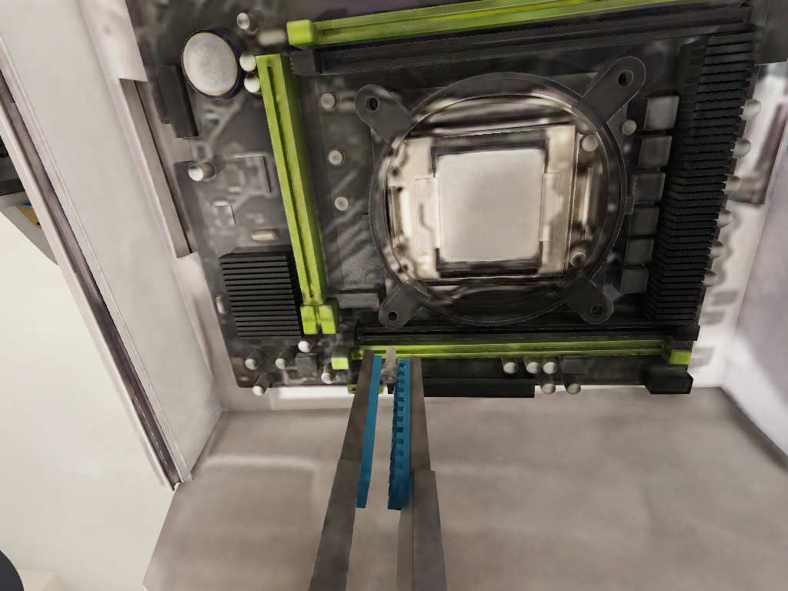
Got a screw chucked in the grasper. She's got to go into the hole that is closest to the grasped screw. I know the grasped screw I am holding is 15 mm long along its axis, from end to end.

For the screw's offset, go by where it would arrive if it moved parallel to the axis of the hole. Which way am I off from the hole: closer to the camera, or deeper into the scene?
Deeper into the scene.

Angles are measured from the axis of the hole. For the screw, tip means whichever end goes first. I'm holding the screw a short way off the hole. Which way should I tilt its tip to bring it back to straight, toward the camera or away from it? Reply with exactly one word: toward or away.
away

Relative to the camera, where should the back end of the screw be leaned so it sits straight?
Toward the camera

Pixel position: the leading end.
(391, 350)

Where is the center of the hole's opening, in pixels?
(392, 316)

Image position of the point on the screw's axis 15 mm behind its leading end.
(389, 375)

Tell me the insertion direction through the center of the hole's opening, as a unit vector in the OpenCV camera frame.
[0.11, -0.41, 0.91]

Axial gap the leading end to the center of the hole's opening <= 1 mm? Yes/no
no

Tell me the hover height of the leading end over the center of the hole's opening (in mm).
10 mm

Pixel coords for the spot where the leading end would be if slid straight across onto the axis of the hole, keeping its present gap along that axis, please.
(389, 328)

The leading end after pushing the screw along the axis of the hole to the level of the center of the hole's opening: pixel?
(393, 337)
